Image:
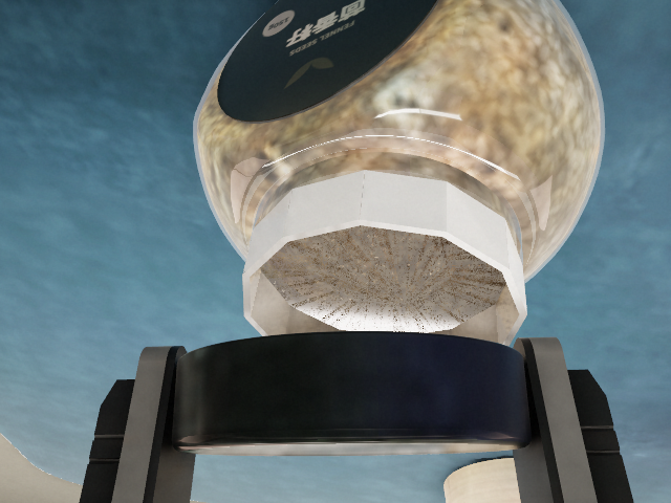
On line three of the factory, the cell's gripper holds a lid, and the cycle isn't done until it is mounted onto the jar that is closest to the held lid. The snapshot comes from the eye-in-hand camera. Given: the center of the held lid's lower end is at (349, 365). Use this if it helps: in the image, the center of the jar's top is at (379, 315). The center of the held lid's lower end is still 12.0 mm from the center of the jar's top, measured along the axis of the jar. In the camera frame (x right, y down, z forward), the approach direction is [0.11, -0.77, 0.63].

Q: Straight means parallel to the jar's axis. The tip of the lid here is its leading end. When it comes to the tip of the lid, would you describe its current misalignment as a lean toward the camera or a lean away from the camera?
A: Toward
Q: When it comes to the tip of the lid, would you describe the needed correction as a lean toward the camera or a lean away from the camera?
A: Away
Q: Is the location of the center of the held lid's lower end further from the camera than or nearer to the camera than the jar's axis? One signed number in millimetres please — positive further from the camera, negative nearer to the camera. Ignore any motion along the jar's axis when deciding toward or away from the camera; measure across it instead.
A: -0.1
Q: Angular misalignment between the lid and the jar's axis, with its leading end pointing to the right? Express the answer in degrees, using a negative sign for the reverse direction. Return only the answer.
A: -7
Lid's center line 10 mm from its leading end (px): (350, 420)
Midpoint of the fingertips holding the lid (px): (349, 367)
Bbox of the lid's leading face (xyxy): [178, 330, 522, 387]
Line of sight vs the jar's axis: 56 degrees
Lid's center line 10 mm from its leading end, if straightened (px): (344, 415)
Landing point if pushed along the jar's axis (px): (355, 313)
